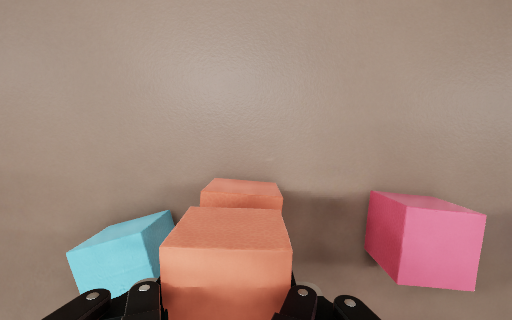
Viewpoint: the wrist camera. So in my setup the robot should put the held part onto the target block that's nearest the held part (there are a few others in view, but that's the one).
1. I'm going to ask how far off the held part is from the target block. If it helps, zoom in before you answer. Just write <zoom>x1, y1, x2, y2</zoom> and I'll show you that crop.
<zoom>80, 100, 300, 320</zoom>
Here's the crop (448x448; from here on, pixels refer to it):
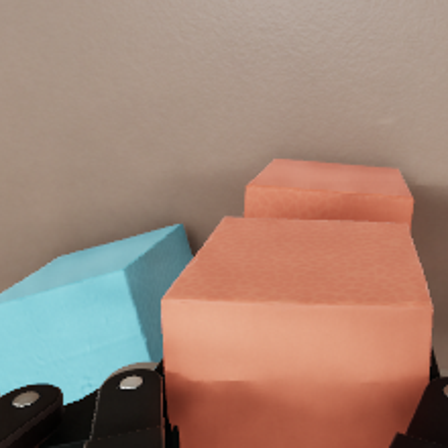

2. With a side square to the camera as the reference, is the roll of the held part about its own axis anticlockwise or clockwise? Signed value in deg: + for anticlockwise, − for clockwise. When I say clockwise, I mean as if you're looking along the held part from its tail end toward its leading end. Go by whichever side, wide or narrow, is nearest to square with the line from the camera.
9

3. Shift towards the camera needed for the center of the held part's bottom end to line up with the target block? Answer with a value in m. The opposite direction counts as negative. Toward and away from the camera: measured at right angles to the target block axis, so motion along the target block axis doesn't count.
0.0050

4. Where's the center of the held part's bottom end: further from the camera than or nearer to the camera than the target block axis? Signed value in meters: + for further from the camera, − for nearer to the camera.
0.0050

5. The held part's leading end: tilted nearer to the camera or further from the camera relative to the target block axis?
Nearer

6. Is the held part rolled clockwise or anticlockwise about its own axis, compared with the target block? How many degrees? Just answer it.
5 degrees anticlockwise

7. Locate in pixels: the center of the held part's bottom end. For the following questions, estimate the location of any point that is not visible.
(315, 301)

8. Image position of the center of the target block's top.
(321, 276)

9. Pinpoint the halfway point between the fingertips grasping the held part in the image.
(311, 337)

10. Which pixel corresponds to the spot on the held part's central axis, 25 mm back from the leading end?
(308, 343)

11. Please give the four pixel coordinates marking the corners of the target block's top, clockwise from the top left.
(245, 182), (413, 198), (395, 368), (231, 352)

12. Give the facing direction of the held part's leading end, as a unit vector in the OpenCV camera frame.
[0.00, -0.14, 0.99]

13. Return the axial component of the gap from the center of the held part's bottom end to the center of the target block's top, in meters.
0.0093

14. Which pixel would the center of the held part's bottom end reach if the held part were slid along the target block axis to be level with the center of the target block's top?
(318, 289)

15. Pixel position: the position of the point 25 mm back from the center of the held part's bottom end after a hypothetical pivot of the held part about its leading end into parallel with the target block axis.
(308, 338)
